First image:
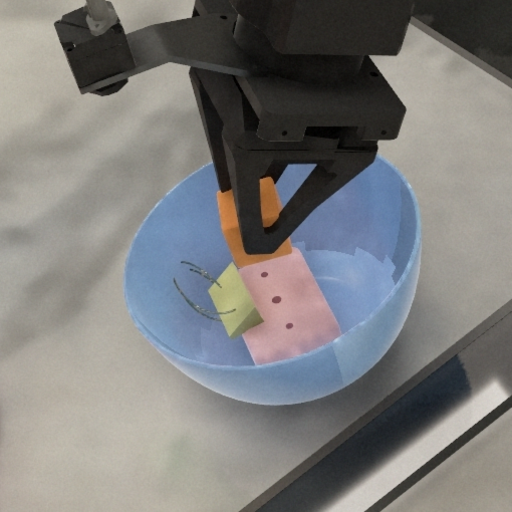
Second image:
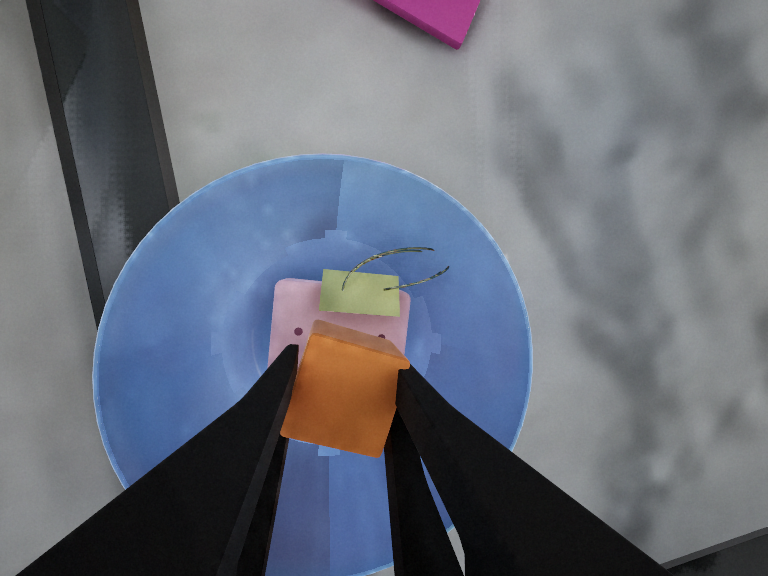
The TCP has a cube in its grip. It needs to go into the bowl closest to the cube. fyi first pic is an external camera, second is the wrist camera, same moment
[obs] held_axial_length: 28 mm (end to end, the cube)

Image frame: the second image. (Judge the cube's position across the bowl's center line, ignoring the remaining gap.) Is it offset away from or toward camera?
Toward

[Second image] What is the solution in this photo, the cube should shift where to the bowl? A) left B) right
A
